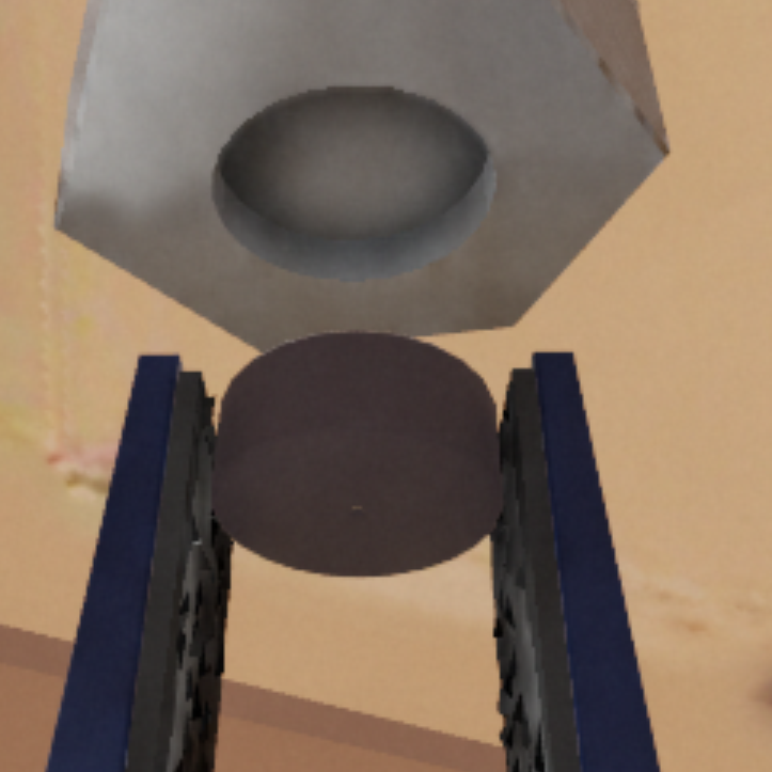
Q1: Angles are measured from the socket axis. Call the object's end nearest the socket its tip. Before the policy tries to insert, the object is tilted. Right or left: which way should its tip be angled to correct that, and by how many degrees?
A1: Left, 3 degrees
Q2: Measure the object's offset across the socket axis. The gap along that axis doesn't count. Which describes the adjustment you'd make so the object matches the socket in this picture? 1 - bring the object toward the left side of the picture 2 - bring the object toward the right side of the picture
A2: 2
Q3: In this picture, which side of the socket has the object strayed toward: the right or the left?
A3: It has strayed toward the left.
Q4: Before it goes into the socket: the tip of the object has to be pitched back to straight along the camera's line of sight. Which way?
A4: Toward the lens
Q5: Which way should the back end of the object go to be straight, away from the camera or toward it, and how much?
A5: Away from the camera, 7 degrees.
